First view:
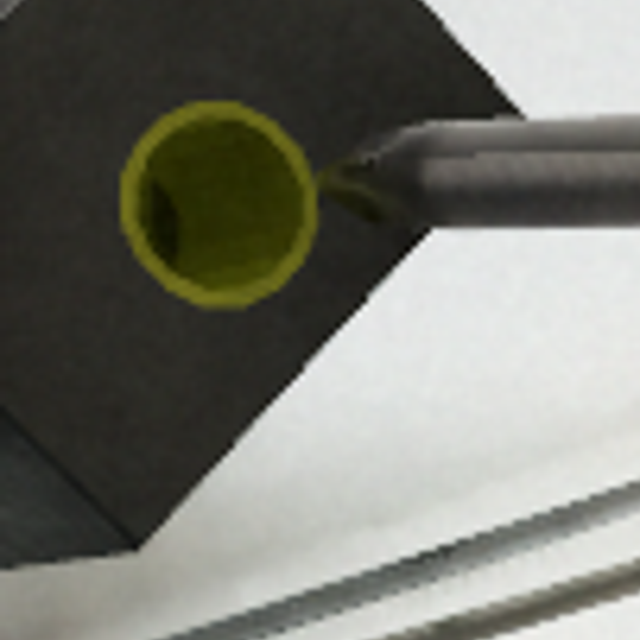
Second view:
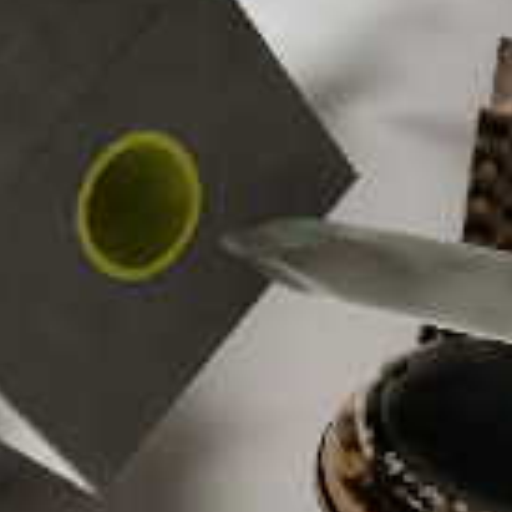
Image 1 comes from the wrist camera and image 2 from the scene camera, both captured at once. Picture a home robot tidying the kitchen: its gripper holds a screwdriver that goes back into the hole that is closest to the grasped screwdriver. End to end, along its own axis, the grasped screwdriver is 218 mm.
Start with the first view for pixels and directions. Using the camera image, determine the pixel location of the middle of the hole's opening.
(221, 203)
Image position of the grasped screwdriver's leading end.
(316, 180)
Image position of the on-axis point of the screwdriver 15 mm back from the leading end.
(459, 176)
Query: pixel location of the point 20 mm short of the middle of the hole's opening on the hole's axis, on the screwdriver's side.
(408, 157)
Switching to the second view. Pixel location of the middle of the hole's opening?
(140, 206)
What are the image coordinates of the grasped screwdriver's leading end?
(225, 239)
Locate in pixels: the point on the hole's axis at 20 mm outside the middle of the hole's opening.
(308, 272)
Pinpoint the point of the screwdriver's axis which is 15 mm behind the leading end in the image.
(365, 267)
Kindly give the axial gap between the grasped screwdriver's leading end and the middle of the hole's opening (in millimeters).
10.6 mm
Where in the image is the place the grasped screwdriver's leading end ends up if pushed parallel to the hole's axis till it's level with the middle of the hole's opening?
(140, 206)
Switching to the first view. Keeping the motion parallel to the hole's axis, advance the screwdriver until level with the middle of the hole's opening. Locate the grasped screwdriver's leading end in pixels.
(220, 204)
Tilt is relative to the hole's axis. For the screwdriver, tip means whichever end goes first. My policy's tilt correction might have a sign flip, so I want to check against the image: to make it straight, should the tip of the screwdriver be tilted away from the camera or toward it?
The tip should be tilted toward the camera.
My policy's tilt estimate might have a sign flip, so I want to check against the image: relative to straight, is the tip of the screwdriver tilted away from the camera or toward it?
The tip is tilted away from the camera.
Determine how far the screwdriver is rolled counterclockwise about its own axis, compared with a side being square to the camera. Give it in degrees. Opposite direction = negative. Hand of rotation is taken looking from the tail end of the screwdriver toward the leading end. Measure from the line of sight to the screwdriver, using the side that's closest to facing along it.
35
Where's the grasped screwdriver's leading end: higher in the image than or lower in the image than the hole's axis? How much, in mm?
0.0 mm
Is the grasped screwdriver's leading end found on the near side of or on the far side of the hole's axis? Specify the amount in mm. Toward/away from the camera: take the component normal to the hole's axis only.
0.0 mm
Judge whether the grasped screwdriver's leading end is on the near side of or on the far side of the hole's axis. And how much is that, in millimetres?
0.0 mm
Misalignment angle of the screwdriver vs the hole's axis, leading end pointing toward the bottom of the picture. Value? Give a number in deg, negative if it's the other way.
-6
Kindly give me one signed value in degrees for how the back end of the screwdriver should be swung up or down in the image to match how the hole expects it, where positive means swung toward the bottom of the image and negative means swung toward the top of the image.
-6°
